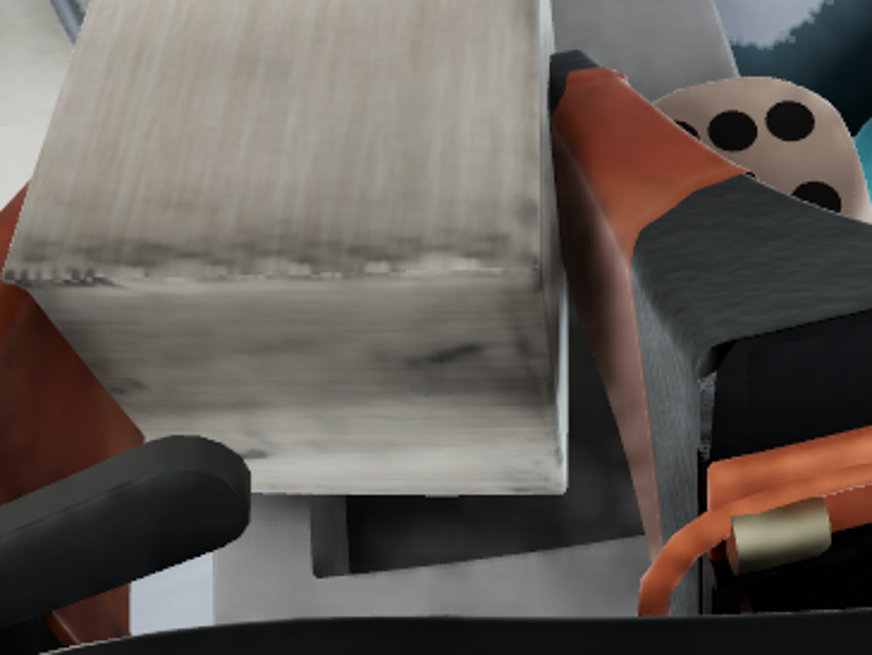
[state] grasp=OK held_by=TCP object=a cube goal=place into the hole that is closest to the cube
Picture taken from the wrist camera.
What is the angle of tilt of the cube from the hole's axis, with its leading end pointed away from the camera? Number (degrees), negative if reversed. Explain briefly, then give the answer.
Leading end at (377, 319)
30 mm back along its center line: (326, 174)
If it were straight, that would be at (326, 187)
The difference has a component of 12.3 px farther from the camera
At about 7.57 px/mm, that's 12.3 / 7.57 = 1.6 mm
Its back end leans asin(1.6 / 30) = 3° that way, so its leading end points closer to the camera
So: -3
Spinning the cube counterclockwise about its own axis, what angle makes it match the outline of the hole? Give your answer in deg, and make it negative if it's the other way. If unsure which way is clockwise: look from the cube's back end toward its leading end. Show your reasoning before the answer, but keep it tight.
Across its leading end, its midline runs from (198, 321) to (567, 313)
Matched to the hole, that would run from (196, 344) to (565, 290)
So it's rolled about 8° clockwise
So: +8
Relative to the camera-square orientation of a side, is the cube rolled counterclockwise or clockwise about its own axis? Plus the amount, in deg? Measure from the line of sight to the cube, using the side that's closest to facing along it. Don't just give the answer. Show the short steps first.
Across its leading end, its midline runs from (198, 321) to (567, 313)
Square to the camera, that would run from (199, 380) to (554, 255)
So it's rolled about 21° clockwise
So: Clockwise, 21 degrees
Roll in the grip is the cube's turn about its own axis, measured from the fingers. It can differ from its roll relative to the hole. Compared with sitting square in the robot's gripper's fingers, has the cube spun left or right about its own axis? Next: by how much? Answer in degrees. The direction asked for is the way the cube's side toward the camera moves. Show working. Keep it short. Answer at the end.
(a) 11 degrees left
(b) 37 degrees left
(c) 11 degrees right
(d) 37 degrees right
Across its leading end, its midline runs from (198, 321) to (567, 313)
Square in the fingers, that would run from (196, 351) to (563, 283)
So it's rolled about 11° left
So: a
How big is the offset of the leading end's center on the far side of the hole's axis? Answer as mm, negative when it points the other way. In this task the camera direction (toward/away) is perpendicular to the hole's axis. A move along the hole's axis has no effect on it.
+8.3
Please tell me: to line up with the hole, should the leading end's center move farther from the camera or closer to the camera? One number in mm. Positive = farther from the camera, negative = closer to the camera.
-8.3
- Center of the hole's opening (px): (501, 358)
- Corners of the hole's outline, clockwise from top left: (297, 219), (659, 161), (740, 518), (312, 579)
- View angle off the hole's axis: 26 degrees
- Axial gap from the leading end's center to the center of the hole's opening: 4.3 mm
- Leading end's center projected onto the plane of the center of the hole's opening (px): (383, 334)
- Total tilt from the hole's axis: 3 degrees
